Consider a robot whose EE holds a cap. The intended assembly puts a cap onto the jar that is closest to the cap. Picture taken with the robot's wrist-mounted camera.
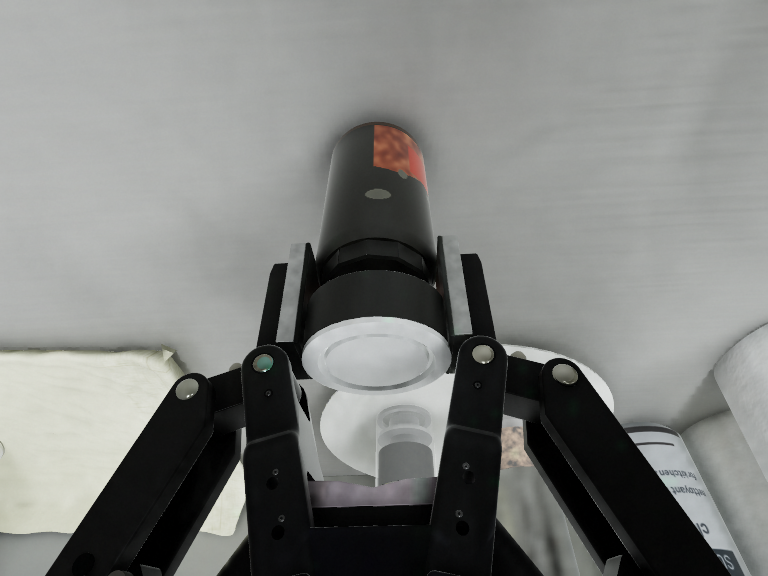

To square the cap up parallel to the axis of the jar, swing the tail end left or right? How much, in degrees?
left, 1°
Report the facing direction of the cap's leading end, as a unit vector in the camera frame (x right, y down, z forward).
[-0.02, -0.79, 0.62]
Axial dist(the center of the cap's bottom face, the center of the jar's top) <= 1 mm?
no
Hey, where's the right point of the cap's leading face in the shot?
[445, 314]
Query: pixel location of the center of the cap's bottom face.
[376, 314]
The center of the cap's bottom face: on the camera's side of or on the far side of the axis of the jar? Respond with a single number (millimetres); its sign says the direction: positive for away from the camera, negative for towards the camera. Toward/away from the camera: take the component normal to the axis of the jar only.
-2
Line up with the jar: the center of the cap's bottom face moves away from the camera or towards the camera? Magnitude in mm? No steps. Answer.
away, 2 mm
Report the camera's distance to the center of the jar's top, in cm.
13.9 cm
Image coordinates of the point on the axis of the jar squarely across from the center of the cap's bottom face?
[376, 318]
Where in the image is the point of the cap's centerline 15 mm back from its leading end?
[376, 358]
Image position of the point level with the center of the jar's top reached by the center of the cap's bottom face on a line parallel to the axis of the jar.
[376, 292]
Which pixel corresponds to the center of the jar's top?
[376, 296]
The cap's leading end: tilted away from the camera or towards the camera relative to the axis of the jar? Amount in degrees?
towards, 7°
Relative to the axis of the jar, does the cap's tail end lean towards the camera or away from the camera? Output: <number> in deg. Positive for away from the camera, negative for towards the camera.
7
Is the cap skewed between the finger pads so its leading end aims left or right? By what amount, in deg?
0°
